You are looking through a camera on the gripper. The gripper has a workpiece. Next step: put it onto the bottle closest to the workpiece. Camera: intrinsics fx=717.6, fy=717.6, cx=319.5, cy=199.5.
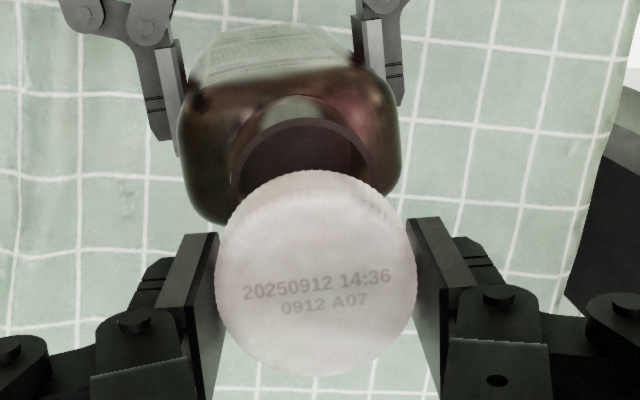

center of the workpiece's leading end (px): (314,260)
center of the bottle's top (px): (305,190)
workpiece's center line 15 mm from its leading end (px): (316,290)
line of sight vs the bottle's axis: 20 deg
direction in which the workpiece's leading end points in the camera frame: [-0.03, -0.32, 0.95]
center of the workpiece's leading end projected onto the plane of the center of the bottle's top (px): (307,235)
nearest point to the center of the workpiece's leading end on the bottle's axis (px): (311,211)
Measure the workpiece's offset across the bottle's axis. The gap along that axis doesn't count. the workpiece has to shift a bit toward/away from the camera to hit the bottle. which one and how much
toward, 11.1 mm
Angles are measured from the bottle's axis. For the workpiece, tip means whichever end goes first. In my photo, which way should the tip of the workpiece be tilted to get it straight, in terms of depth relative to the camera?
Toward the camera
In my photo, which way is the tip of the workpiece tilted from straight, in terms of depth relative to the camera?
Away from the camera
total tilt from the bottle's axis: 5 deg
